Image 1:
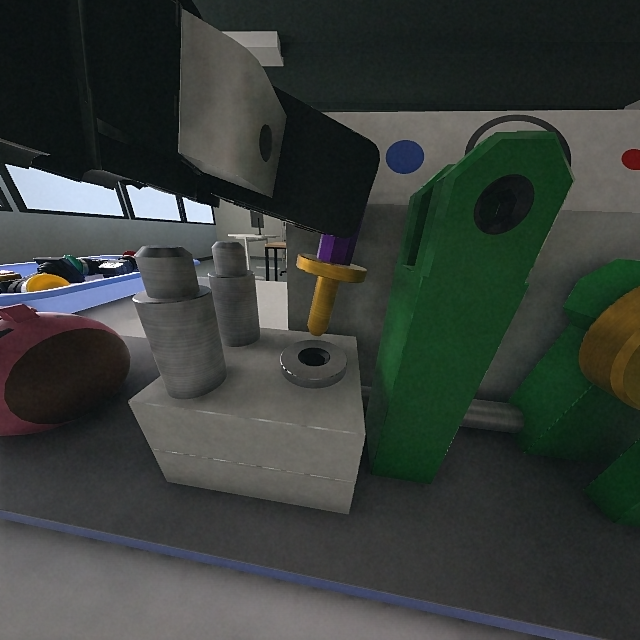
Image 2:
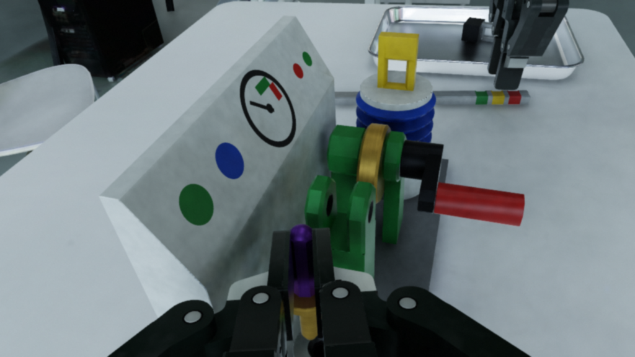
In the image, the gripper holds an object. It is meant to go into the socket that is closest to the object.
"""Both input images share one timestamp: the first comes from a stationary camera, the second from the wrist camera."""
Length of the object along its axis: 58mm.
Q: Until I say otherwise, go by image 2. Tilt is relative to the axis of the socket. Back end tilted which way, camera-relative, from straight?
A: Away from the camera.

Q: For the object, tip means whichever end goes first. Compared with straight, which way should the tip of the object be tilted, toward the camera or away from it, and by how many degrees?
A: Away from the camera, 10°

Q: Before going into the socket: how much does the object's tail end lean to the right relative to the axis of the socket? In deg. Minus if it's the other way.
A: 1

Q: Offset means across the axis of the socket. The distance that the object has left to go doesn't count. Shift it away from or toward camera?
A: Toward
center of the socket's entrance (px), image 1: [314, 356]
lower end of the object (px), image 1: [315, 333]
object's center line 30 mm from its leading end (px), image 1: [334, 255]
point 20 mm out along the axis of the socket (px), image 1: [315, 308]
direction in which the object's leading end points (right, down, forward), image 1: [-0.22, 0.90, 0.37]
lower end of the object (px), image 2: [310, 336]
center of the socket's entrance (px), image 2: [321, 347]
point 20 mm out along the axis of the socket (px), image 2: [318, 321]
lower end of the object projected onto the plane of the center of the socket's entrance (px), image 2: [311, 345]
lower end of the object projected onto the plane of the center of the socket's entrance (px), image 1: [315, 349]
